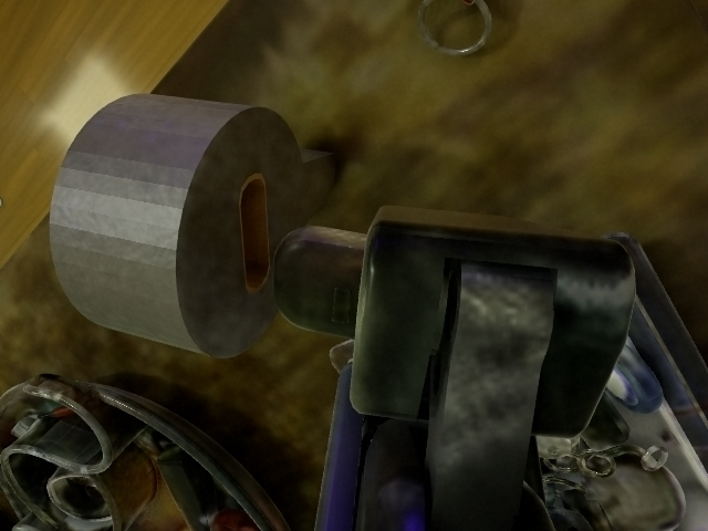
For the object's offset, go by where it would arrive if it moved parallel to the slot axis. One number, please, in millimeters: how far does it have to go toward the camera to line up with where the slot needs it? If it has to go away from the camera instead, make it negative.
-3.0 mm
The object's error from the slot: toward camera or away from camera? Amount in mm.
Toward camera, 3.0 mm.
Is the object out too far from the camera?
No
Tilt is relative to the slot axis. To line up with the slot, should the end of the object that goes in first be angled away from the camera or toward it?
away
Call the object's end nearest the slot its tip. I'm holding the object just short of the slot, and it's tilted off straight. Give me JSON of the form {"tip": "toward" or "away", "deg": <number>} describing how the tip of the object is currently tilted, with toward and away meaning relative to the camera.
{"tip": "toward", "deg": 8}
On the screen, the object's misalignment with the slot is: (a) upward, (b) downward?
(b) downward
